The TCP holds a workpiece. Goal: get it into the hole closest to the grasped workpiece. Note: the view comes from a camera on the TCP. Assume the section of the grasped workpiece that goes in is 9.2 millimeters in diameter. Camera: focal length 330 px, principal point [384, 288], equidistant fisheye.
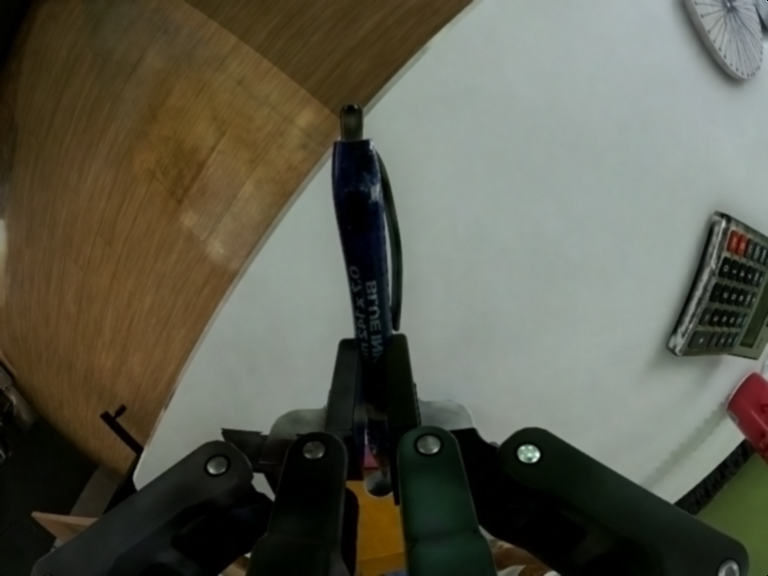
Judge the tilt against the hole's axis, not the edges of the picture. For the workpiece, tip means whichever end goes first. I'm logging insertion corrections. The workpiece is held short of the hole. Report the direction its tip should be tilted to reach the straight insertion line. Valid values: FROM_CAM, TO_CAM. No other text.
TO_CAM
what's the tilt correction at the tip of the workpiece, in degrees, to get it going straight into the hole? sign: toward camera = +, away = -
+4°
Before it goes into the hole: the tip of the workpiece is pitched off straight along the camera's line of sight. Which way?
Away from the lens
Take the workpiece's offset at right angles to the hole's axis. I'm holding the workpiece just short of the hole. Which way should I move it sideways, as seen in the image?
Left.
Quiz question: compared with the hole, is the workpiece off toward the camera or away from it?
Away from it
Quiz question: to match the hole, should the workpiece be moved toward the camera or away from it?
Toward it
